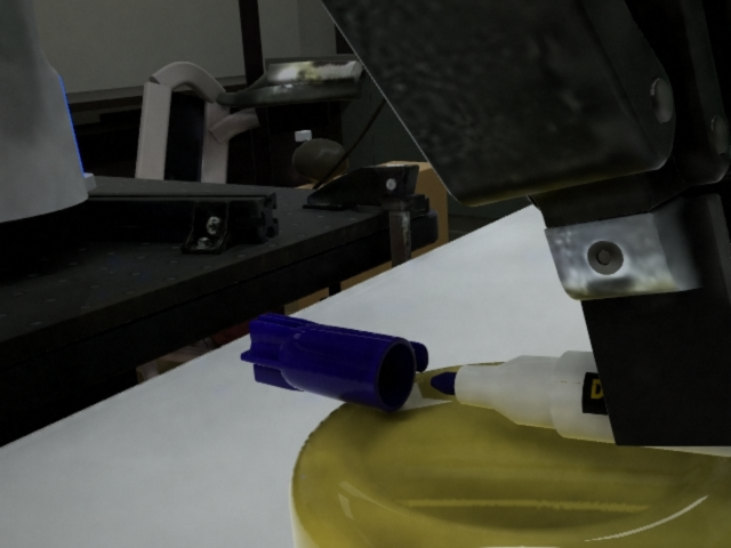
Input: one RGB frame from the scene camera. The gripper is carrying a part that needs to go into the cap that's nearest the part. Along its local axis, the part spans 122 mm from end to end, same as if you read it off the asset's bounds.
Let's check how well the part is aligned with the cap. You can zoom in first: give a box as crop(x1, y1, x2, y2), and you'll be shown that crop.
crop(310, 250, 590, 530)
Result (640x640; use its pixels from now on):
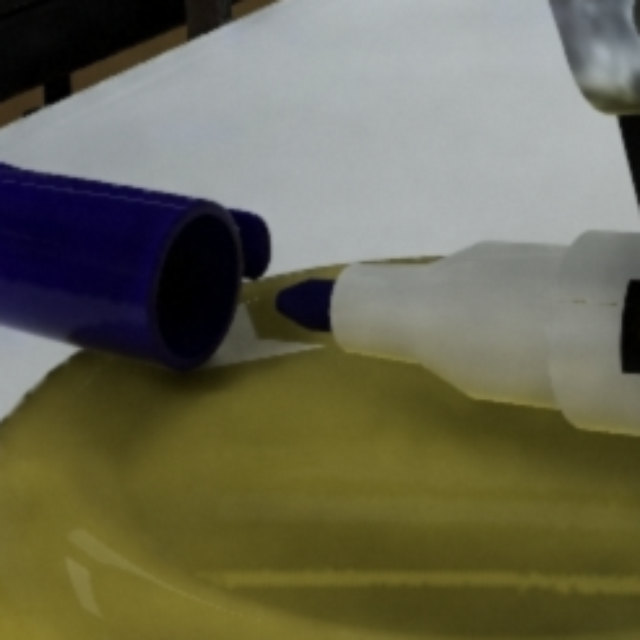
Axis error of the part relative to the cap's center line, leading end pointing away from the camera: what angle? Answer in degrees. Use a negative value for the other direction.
3
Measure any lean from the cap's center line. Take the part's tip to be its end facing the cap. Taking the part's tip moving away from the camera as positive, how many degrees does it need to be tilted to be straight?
-3°
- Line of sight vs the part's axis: 57 degrees
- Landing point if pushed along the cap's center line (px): (164, 277)
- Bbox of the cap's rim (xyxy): [156, 214, 237, 358]
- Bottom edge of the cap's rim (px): (183, 359)
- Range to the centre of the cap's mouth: 18.3 cm
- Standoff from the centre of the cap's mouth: 11.6 mm
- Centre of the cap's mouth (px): (198, 286)
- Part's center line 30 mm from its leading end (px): (608, 330)
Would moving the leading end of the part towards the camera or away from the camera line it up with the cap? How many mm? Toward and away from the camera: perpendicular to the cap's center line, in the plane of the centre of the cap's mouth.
Away, 5.9 mm
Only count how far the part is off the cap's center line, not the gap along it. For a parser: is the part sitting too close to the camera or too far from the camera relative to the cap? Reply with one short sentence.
It is too close to the camera.
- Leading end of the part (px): (276, 301)
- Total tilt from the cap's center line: 7 degrees
